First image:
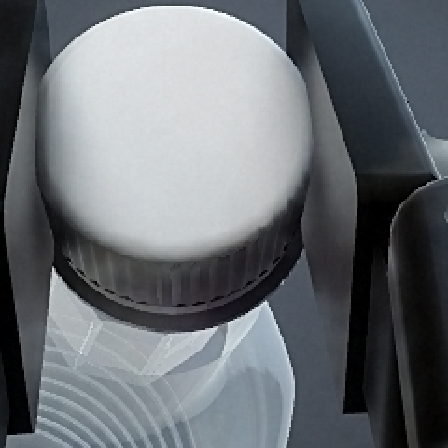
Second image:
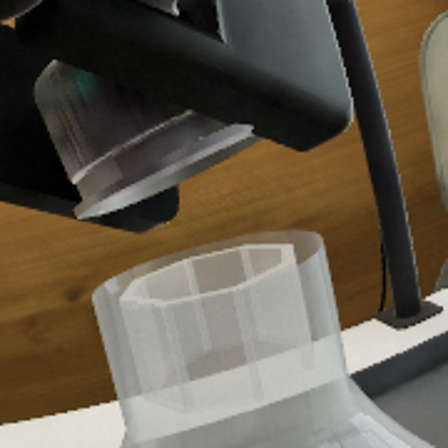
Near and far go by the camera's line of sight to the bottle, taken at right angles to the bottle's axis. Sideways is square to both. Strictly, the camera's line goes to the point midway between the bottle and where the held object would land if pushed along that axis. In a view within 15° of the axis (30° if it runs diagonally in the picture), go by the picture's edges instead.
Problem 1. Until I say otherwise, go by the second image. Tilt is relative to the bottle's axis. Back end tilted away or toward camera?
away

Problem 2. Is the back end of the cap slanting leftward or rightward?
It slants leftward.

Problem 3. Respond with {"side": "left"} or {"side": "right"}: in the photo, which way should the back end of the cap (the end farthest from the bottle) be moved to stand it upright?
{"side": "right"}

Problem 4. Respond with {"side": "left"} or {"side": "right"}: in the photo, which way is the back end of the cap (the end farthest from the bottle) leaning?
{"side": "left"}
